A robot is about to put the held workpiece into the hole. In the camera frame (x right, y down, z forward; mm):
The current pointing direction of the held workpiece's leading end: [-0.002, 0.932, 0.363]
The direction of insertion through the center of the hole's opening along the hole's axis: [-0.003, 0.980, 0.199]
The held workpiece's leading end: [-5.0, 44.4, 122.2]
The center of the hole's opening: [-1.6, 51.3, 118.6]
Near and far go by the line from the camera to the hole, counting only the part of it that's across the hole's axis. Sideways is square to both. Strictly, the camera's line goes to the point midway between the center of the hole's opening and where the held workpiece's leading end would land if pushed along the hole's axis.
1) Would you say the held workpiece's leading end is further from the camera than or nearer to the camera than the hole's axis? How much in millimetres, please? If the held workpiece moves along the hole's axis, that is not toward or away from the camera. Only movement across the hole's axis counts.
Further, 5.0 mm
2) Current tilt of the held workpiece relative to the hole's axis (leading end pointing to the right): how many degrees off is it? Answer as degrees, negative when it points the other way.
0
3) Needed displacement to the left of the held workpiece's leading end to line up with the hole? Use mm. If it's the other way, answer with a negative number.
-3.4
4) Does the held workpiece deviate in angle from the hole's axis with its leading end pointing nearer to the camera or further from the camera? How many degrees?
Further, 10°
